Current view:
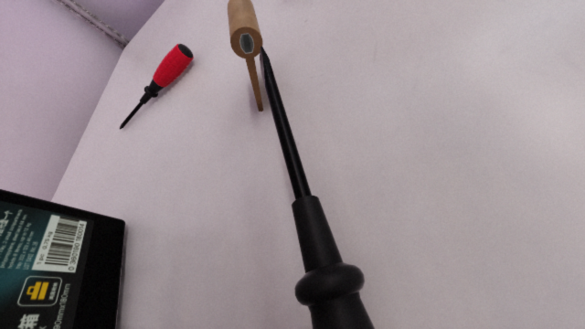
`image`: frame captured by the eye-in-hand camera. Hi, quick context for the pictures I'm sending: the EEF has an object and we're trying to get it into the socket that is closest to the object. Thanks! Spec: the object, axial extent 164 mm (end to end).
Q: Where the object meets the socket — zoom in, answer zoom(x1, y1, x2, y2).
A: zoom(190, 0, 310, 120)
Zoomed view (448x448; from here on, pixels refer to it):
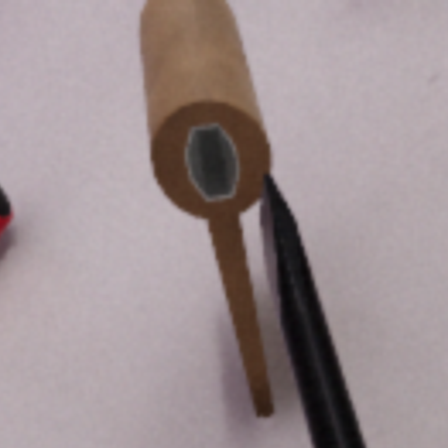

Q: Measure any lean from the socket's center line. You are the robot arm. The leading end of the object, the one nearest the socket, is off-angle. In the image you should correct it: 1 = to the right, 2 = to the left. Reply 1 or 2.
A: 1

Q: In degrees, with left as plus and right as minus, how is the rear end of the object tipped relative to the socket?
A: -2.0°

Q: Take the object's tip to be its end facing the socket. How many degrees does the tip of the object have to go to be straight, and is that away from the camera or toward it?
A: 6.3°, away from the camera

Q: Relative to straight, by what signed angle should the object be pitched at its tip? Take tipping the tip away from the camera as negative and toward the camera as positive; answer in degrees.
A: -6.3°

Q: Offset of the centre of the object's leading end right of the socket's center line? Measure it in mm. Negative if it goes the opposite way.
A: 5.4

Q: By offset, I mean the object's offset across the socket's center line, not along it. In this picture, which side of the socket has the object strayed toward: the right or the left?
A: It has strayed toward the right.

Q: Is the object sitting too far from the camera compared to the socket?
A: No
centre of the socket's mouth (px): (212, 163)
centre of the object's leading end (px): (265, 194)
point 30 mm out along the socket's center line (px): (235, 288)
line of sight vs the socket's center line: 25.3 degrees
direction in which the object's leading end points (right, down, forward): [-0.24, -0.83, 0.50]

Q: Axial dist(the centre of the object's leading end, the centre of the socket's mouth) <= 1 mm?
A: no
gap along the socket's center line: 27.3 mm
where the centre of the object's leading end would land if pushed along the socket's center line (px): (238, 87)
